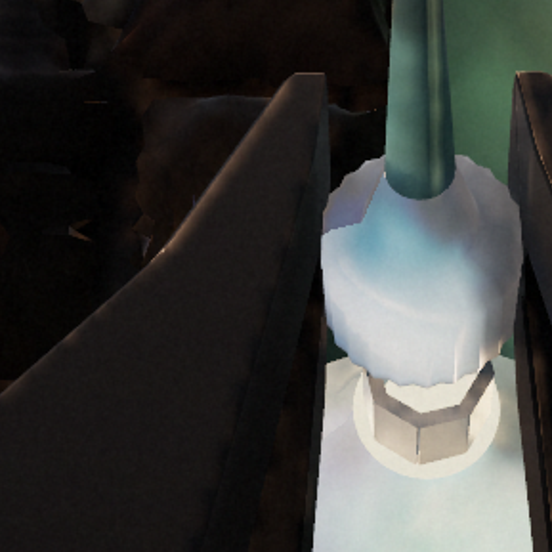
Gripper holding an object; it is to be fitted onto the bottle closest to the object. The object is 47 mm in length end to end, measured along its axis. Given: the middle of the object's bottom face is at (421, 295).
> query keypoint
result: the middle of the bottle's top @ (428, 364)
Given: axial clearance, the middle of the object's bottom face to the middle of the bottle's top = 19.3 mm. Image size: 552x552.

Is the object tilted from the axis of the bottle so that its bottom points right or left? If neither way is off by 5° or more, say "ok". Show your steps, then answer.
Bottom at (421, 295)
30 mm back along its center line: (418, 71)
If it were straight, that would be at (429, 63)
The difference has a component of 11.4 px left
At about 14.96 px/mm, that's 11.4 / 14.96 = 0.8 mm
Its back end leans asin(0.8 / 30) = 2° that way, so its bottom points right
Answer: ok
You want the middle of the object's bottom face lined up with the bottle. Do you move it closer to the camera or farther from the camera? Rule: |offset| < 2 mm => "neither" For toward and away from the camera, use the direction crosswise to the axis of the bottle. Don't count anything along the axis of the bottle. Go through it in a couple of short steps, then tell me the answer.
Bottom at (421, 295), bottle at (428, 364)
Gap along the axis ≈ 19.3 mm
Pushed straight on, it lands at (417, 404)
Its miss has a component of 40.2 px closer to the camera
Scale that way ≈ 10.2 px/mm
Offset = 40.2 / 10.2 = 3.9 mm
Answer: farther
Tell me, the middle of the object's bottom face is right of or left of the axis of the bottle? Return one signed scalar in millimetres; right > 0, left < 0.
-0.8
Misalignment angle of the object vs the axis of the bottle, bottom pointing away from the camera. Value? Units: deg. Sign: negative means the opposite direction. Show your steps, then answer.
Bottom at (421, 295)
30 mm back along its center line: (418, 71)
If it were straight, that would be at (429, 63)
The difference has a component of 8.2 px closer to the camera
At about 11.73 px/mm, that's 8.2 / 11.73 = 0.7 mm
Its back end leans asin(0.7 / 30) = 1° that way, so its bottom points farther from the camera
Answer: 1
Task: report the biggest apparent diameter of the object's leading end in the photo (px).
199 px
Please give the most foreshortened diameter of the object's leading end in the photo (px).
181 px
